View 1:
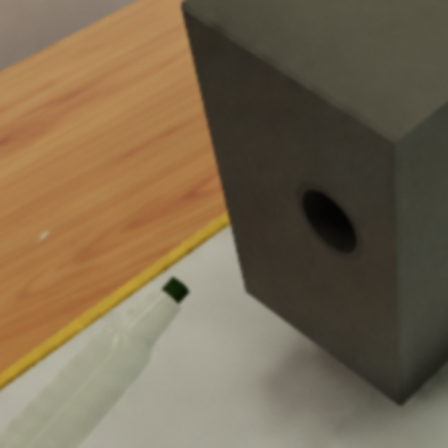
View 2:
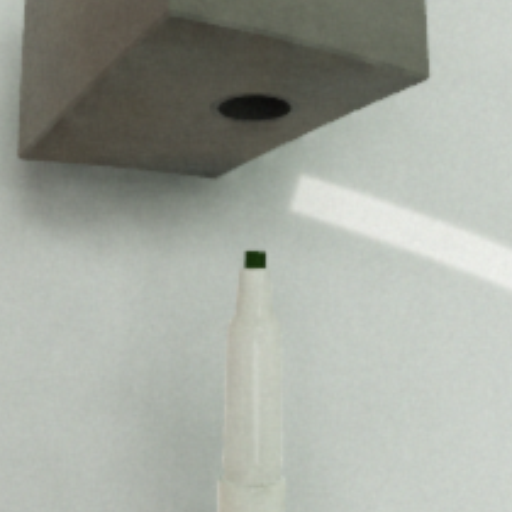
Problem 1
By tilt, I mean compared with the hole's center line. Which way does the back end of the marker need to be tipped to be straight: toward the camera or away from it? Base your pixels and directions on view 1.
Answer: The back end needs to be tipped toward the camera.
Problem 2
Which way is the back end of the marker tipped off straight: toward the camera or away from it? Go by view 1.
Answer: The back end is tipped away from the camera.
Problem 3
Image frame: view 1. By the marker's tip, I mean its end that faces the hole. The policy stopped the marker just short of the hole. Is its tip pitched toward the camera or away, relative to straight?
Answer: Its tip is pitched toward the camera.
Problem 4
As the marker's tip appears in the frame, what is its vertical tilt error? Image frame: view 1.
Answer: Tip tilted up
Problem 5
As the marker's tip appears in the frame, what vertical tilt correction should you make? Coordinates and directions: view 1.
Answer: Tip tilted down
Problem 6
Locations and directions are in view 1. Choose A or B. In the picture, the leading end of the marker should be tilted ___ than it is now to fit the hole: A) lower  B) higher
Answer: A
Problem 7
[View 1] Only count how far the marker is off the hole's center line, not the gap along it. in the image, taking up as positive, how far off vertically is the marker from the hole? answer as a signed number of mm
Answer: +5.8 mm
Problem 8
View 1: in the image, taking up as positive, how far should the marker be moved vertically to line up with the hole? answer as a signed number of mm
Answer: -5.8 mm
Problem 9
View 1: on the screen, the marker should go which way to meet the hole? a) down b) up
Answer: a
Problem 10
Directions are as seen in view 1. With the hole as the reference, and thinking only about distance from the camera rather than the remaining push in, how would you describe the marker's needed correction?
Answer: Further from the camera
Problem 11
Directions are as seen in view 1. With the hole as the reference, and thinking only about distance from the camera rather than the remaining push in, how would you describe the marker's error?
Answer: Closer to the camera than the target
